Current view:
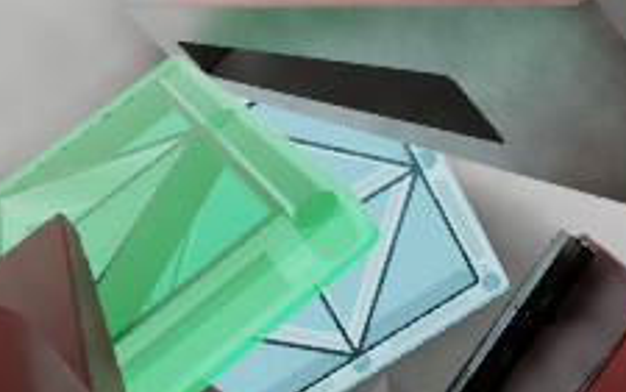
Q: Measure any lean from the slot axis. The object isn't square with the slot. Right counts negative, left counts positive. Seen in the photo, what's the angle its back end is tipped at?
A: 10°
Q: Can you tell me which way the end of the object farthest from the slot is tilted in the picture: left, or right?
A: Left
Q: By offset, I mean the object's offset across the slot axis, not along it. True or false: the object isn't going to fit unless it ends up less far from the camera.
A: True
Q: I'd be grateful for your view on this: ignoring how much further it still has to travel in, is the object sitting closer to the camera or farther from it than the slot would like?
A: farther
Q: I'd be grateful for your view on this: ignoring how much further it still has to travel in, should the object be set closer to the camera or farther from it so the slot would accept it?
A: closer
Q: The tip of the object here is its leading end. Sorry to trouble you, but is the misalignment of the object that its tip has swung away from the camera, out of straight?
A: No
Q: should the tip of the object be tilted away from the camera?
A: yes
